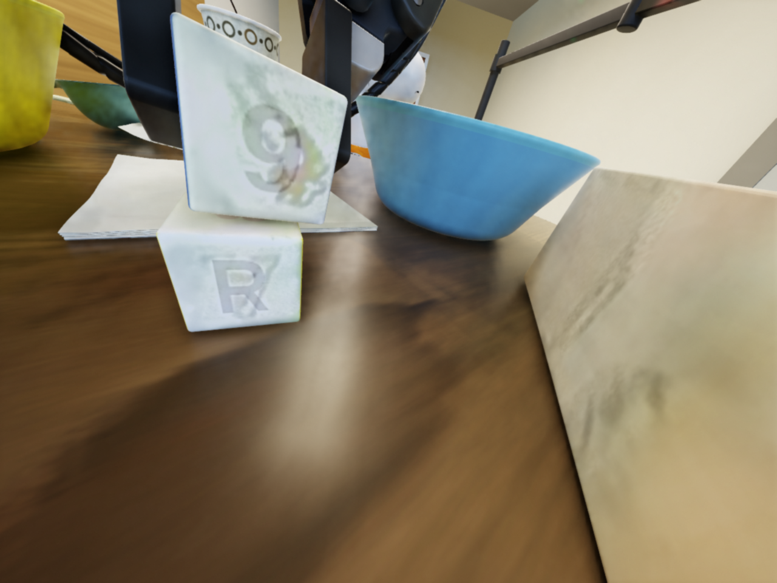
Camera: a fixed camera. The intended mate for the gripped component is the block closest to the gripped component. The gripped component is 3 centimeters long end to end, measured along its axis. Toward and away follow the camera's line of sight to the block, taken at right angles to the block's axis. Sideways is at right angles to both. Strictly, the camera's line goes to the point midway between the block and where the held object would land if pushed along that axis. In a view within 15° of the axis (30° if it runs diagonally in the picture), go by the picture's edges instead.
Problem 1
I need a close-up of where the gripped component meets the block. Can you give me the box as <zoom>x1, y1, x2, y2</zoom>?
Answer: <zoom>120, 0, 460, 340</zoom>
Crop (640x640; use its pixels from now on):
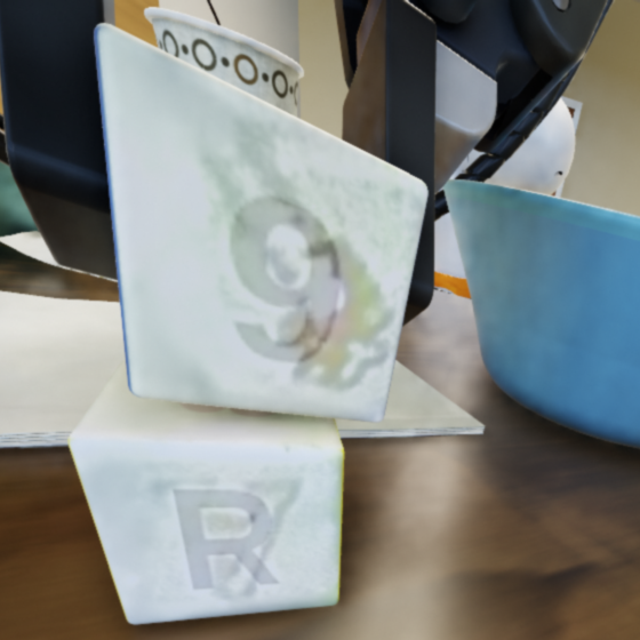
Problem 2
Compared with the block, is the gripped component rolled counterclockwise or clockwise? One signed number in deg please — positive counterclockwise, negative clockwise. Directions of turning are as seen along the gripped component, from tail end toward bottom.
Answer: 11
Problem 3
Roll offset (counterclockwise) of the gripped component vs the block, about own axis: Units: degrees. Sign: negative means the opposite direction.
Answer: 11
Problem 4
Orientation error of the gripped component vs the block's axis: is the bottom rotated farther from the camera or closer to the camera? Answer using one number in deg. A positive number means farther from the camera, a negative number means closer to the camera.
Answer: -1
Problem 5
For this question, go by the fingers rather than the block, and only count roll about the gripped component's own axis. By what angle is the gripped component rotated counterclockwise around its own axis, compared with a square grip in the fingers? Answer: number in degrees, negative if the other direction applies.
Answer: 4
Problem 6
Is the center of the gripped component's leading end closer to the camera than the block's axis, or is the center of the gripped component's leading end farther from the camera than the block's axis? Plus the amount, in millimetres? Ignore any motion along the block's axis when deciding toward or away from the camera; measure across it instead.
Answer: farther, 3.6 mm
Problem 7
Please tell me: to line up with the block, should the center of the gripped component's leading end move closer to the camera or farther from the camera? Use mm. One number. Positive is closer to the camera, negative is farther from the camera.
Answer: 3.6
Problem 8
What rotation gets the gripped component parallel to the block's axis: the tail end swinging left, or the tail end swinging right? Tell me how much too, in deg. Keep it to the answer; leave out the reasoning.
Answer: left, 7°
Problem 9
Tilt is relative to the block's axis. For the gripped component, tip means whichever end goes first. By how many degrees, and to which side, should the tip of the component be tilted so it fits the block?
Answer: 7° to the right
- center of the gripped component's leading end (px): (254, 375)
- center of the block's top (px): (225, 399)
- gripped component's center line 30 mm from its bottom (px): (266, 122)
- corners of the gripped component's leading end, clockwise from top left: (121, 323), (325, 361), (385, 426), (129, 400)
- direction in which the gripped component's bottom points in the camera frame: [-0.32, 0.81, 0.49]
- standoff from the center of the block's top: 2.6 mm
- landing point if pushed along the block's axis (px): (256, 392)
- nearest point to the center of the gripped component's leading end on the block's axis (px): (222, 381)
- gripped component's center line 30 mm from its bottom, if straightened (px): (228, 107)
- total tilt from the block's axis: 7°
